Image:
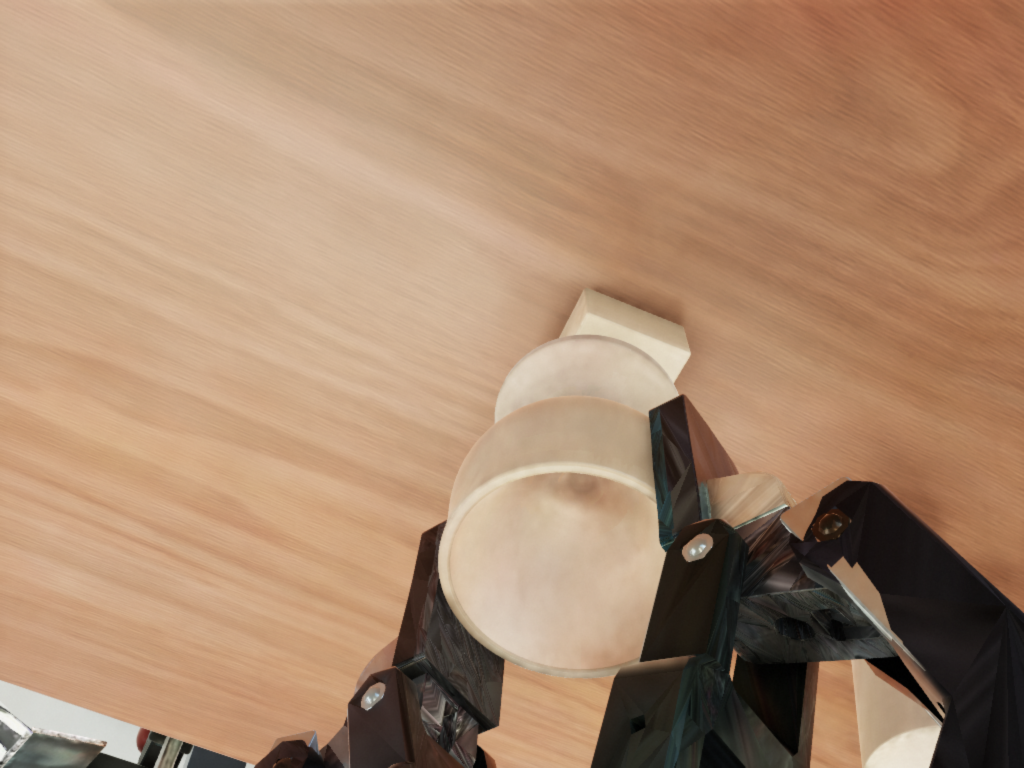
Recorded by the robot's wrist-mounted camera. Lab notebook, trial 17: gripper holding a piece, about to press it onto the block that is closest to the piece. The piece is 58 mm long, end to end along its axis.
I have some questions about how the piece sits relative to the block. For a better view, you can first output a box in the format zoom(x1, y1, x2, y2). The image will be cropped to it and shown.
zoom(290, 90, 870, 670)
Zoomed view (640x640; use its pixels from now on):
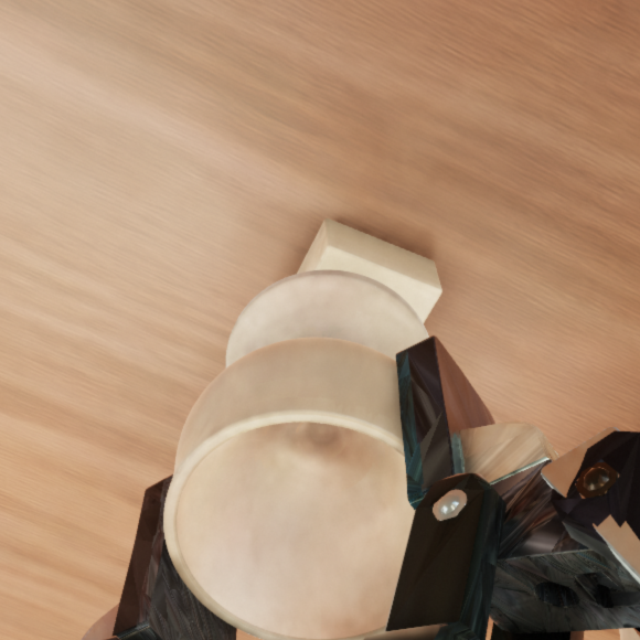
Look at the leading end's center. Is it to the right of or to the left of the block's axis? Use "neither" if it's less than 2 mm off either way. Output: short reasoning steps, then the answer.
Leading end at (329, 360), block at (358, 318)
Gap along the axis ≈ 30.7 mm
Pushed straight on, it lands at (325, 285)
Its miss has a component of 30.7 px to the left
Scale that way ≈ 4.37 px/mm
Offset = 30.7 / 4.37 = 7.0 mm
Final answer: left
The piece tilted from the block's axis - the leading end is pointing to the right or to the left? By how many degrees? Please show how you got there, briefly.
Leading end at (329, 360)
50 mm back along its center line: (312, 509)
If it were straight, that would be at (340, 531)
The difference has a component of 25.8 px to the left
At about 6.16 px/mm, that's 25.8 / 6.16 = 4.2 mm
Its back end leans asin(4.2 / 50) = 5° that way, so its leading end points to the right
Final answer: 5 degrees right
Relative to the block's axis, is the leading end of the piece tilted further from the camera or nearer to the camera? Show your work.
Leading end at (329, 360)
50 mm back along its center line: (312, 509)
If it were straight, that would be at (340, 531)
The difference has a component of 21.9 px nearer to the camera
At about 4.63 px/mm, that's 21.9 / 4.63 = 4.7 mm
Its back end leans asin(4.7 / 50) = 5° that way, so its leading end points further from the camera
Final answer: further
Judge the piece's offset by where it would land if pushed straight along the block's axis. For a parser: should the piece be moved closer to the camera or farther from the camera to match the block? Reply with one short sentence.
It should be moved farther from the camera.
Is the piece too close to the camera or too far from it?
Too close
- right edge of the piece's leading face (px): (433, 356)
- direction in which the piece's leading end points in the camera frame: [0.13, -0.45, 0.88]
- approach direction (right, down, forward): [0.03, -0.53, 0.85]
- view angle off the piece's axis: 29 degrees
